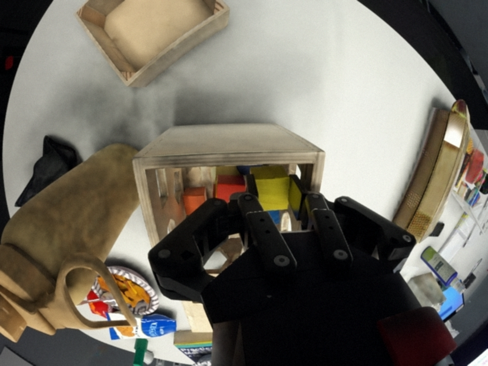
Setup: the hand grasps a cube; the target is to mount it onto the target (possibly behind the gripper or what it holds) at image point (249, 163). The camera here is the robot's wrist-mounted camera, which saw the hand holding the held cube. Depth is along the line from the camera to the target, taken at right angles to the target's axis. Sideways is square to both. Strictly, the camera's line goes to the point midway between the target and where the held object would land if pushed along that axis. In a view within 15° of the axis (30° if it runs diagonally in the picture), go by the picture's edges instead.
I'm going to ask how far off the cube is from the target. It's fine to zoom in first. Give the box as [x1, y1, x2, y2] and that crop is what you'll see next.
[210, 120, 310, 220]
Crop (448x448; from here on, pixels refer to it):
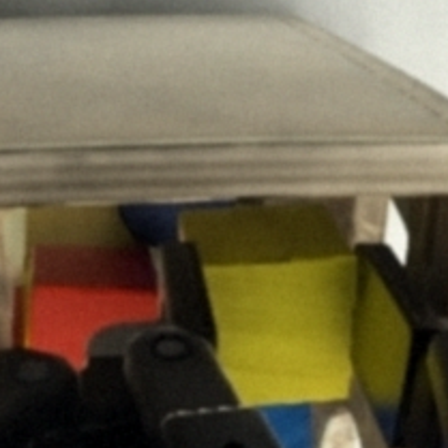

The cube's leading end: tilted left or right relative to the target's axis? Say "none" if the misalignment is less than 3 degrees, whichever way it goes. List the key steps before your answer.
Leading end at [252, 272]
20 mm back along its center line: [267, 317]
If it were straight, that would be at [274, 314]
The difference has a component of 7.8 px left
At about 5.4 px/mm, that's 7.8 / 5.4 = 1.4 mm
Its rear end leans asin(1.4 / 20) = 4° that way, so its leading end points right
=> Right

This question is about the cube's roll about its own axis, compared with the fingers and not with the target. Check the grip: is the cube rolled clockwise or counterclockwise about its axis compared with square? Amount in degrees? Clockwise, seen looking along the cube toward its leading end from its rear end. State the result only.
4 degrees counterclockwise

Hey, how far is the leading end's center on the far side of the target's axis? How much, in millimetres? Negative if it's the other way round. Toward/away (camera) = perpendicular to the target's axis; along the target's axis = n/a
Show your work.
Leading end at [252, 272], target at [177, 196]
Gap along the axis ≈ 38.2 mm
Pushed straight on, it lands at [219, 210]
Its miss has a component of 30.7 px farther from the camera
Scale that way ≈ 3.9 px/mm
Offset = 30.7 / 3.9 = 7.9 mm
=> 7.9
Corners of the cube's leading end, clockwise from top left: [178, 209], [324, 202], [320, 330], [182, 339]
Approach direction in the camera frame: [-0.11, -0.40, 0.91]
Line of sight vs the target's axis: 20 degrees
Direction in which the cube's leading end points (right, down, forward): [-0.04, -0.42, 0.91]
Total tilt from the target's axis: 4 degrees
